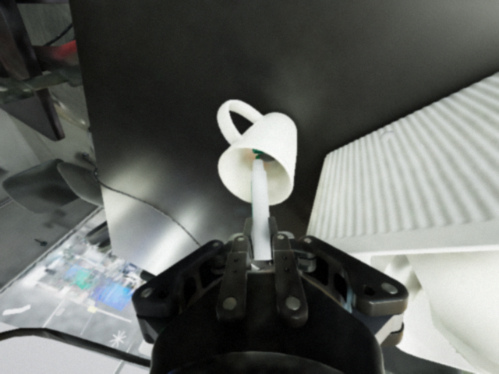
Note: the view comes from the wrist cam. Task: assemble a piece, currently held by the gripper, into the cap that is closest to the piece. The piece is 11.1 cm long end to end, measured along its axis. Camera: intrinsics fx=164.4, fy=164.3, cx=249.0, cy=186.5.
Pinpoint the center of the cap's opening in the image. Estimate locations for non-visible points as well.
(259, 152)
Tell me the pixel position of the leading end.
(257, 155)
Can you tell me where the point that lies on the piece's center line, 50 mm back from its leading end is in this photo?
(259, 197)
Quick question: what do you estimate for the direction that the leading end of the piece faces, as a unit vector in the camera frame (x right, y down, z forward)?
[-0.03, -0.95, 0.31]
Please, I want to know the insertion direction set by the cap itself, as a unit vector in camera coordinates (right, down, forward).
[0.04, -1.00, 0.04]
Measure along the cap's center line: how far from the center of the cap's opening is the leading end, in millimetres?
5 mm
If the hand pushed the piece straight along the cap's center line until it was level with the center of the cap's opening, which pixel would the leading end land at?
(257, 151)
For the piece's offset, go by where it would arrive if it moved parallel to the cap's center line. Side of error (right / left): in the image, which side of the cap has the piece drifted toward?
Left
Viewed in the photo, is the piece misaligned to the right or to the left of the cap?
Left
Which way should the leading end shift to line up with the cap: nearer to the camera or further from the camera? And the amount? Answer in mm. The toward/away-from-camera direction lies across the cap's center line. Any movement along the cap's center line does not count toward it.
Unclear from this view: somewhere between 8 mm nearer and 12 mm further. I'd look again from closer, or from another side.
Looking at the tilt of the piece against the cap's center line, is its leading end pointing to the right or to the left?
Left
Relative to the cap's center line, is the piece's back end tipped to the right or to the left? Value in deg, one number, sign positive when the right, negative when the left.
+4
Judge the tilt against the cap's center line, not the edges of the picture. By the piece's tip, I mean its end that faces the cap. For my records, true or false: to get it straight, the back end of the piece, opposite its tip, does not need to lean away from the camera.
False
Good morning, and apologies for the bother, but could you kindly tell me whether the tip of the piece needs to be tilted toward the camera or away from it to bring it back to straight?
Toward
